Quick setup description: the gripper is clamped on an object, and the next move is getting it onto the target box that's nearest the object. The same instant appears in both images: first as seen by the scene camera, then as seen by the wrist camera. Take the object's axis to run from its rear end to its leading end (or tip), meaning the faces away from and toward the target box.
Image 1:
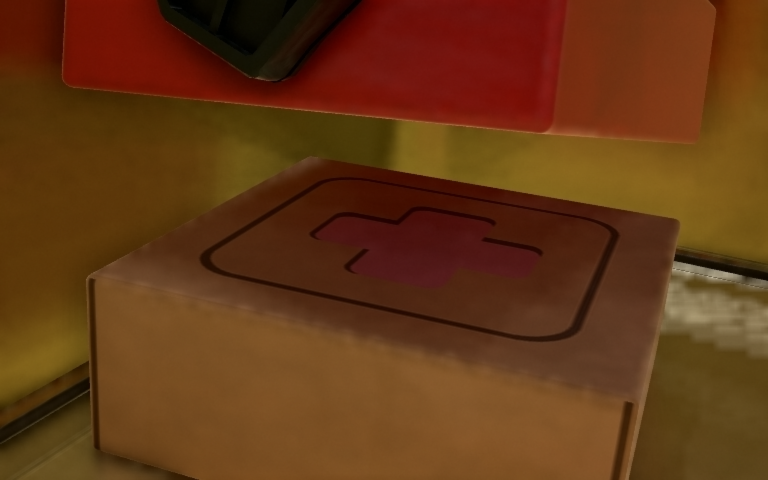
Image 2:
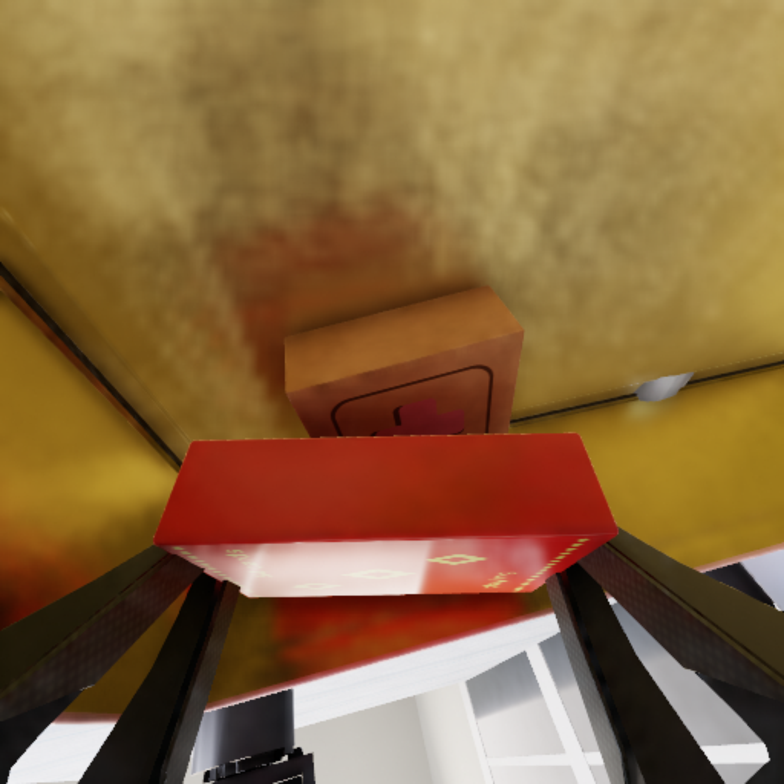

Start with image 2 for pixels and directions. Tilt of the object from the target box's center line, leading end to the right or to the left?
Right

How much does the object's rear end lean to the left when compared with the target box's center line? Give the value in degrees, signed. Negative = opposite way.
12

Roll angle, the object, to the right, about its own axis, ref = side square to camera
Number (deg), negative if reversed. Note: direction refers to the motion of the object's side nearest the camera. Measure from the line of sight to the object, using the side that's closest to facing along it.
-1

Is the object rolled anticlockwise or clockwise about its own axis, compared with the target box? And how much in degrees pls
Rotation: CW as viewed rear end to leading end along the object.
7° clockwise

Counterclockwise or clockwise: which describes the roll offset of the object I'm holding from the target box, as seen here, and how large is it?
Clockwise, 7°.

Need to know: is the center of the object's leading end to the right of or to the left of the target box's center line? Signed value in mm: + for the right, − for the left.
-12.7

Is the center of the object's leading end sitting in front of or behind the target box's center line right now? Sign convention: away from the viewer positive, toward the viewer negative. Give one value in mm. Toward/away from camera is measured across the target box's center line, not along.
2.3

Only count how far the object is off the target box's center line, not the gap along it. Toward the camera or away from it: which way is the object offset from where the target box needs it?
Away

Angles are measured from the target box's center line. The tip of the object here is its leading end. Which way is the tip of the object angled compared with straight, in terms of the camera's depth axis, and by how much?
Toward the camera, 3°

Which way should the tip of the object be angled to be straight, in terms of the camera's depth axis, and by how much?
Away from the camera, 3°
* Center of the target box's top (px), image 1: [426, 240]
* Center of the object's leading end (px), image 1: [444, 121]
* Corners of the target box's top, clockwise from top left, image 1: [78, 272], [307, 150], [684, 216], [643, 406]
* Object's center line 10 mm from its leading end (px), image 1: [451, 45]
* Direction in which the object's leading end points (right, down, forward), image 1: [-0.09, 0.99, 0.13]
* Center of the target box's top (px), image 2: [418, 433]
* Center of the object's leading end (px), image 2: [387, 486]
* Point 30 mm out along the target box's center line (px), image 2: [452, 531]
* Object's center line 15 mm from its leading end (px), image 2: [388, 543]
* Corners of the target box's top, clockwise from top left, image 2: [282, 393], [527, 327], [506, 459], [345, 505]
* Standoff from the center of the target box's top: 12.4 mm
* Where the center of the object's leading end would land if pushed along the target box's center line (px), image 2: [379, 450]
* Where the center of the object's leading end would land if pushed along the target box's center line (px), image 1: [435, 209]

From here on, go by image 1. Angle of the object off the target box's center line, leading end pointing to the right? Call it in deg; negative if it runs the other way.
0
